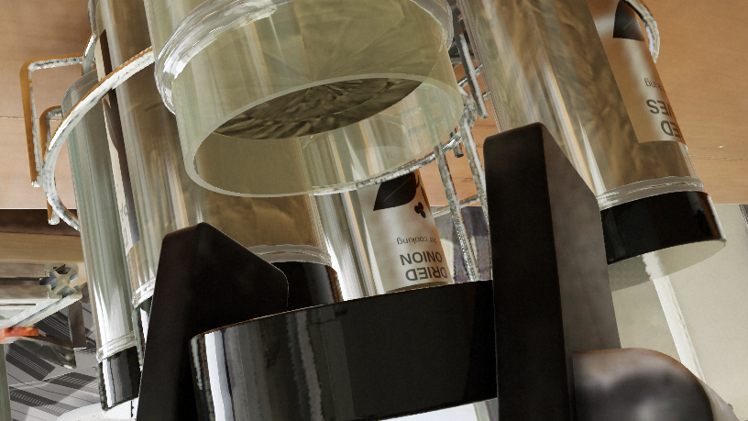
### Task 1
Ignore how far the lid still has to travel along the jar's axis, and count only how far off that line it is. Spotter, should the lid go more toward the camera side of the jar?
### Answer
No
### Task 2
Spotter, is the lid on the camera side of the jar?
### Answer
Yes
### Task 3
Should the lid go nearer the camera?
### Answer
No
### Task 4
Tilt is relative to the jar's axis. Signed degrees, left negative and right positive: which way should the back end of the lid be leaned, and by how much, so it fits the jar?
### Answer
+4.1°
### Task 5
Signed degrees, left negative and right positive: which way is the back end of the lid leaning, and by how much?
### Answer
-4.1°
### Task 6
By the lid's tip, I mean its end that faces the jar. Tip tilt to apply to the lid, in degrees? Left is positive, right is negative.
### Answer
+4.1°
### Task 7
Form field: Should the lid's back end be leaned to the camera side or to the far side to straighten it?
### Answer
The back end should be leaned 6.0° to the camera side.
